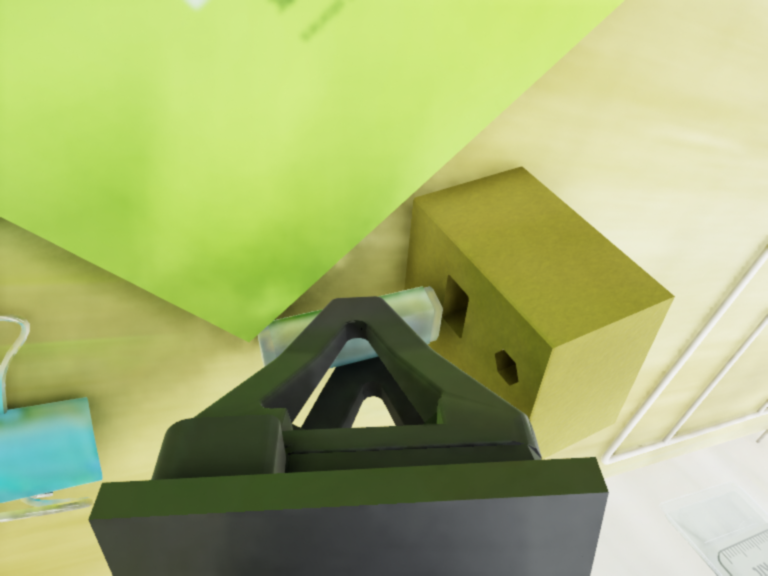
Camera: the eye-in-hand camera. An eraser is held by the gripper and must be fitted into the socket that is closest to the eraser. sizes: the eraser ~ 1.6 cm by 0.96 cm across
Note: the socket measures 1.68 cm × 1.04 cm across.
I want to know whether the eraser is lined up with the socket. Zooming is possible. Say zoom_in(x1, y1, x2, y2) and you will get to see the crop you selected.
zoom_in(170, 150, 490, 470)
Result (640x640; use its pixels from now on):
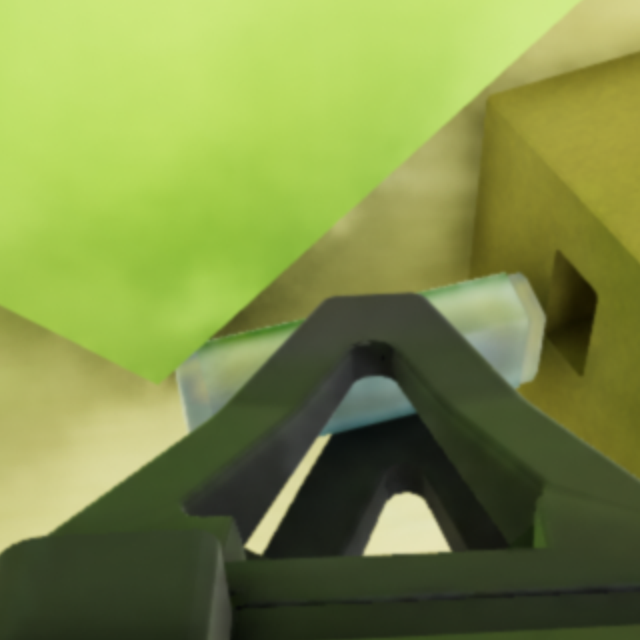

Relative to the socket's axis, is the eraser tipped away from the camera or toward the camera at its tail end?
Away

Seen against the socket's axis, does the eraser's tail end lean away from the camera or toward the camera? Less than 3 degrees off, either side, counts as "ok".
Away

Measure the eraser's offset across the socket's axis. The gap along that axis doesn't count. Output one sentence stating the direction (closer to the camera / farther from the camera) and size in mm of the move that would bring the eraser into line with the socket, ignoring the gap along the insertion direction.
Move it 8.5 mm closer to the camera.

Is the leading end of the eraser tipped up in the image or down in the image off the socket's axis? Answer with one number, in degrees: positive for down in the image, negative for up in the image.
+7

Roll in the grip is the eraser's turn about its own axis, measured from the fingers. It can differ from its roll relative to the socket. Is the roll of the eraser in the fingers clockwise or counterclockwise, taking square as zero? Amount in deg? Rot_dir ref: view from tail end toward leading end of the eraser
Clockwise, 14 degrees

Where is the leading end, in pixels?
(531, 326)

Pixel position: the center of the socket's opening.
(569, 314)

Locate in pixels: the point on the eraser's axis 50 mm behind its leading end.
(187, 408)

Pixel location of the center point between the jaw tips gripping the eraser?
(388, 353)

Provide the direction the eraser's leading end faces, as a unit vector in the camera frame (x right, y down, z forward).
[0.95, -0.21, 0.24]

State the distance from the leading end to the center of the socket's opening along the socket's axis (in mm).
2.1 mm

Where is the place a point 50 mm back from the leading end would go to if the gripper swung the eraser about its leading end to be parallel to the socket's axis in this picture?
(206, 446)

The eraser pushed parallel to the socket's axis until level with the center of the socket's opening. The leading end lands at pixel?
(543, 321)

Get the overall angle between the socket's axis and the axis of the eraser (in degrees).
11 degrees
